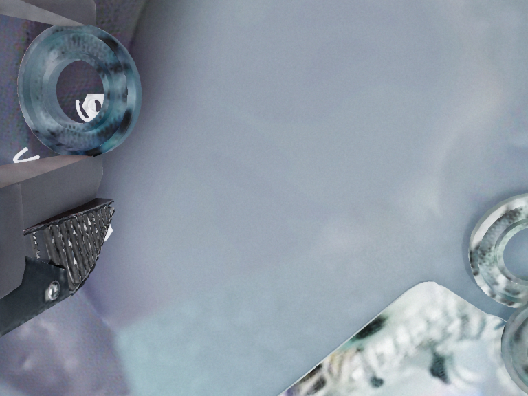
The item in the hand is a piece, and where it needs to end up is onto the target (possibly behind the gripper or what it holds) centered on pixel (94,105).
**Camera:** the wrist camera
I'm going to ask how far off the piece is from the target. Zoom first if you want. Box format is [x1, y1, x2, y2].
[20, 0, 220, 200]
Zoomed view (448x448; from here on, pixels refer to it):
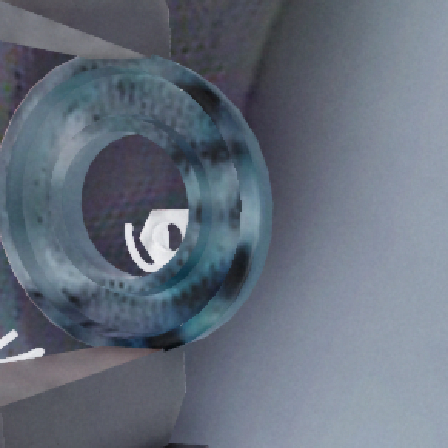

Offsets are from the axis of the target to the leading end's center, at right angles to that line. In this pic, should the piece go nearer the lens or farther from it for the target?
Nearer

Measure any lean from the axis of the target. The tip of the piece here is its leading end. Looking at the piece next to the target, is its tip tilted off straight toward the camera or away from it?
Its tip is tilted off toward the camera.

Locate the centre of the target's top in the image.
x=167, y=235

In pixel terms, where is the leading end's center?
x=142, y=206

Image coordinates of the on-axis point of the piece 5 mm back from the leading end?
x=124, y=205

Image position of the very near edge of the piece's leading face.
x=274, y=208

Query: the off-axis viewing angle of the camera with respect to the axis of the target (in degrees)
23°

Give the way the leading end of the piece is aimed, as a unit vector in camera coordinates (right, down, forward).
[0.24, -0.17, 0.96]

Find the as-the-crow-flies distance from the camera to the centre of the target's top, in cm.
20.3 cm

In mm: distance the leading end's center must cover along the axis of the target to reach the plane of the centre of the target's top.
4.7 mm

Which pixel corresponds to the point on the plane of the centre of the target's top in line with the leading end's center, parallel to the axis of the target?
x=154, y=207

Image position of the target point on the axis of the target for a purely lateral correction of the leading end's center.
x=155, y=236
